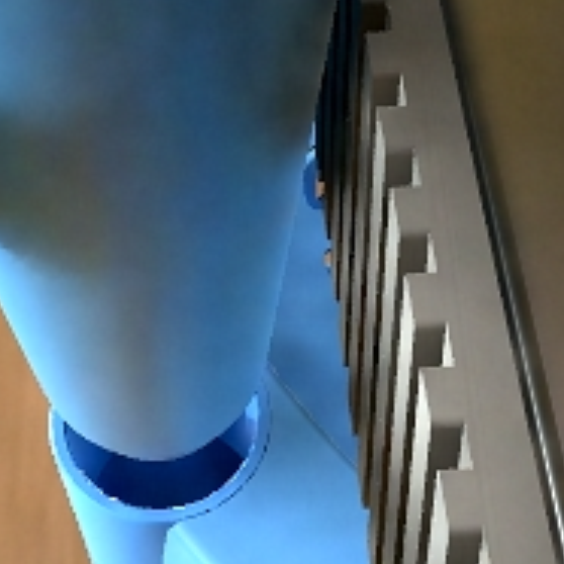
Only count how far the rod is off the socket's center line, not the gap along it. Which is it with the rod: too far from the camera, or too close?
Too far from the camera, 2.3 mm.
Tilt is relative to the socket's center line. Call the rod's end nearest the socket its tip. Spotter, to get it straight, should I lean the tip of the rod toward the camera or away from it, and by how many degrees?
Toward the camera, 14°
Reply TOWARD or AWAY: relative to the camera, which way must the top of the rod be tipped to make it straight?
AWAY
